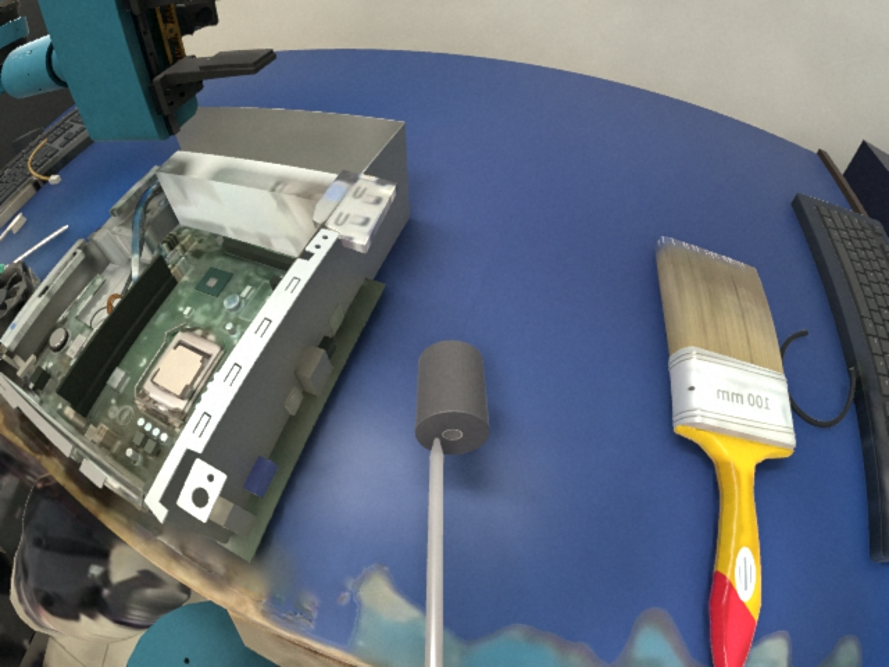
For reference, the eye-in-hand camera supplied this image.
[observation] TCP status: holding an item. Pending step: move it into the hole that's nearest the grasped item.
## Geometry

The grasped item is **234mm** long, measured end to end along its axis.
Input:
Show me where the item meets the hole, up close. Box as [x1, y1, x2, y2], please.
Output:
[360, 400, 500, 540]
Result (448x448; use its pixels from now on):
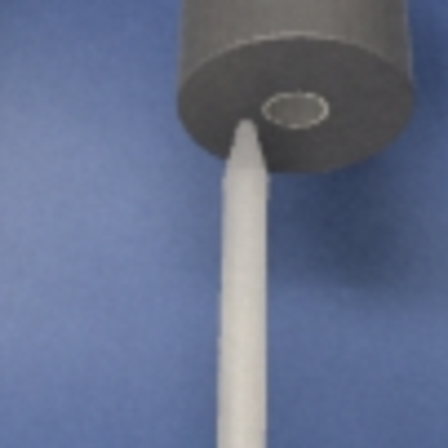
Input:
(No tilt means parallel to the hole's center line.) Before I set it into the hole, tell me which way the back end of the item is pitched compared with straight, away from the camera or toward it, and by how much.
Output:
Toward the camera by 5.5°
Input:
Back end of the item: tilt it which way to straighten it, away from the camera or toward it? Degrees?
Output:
Away from the camera, 5.5°
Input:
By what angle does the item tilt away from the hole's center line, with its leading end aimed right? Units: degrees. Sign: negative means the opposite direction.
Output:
0.9
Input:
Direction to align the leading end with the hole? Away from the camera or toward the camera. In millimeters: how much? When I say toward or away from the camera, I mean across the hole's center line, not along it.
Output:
away, 1 mm
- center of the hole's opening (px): (295, 110)
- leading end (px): (246, 123)
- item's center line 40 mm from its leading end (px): (239, 351)
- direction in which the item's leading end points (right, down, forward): [0.01, -0.58, 0.81]
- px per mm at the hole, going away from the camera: 3.8
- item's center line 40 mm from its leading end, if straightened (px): (245, 365)
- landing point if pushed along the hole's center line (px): (246, 108)
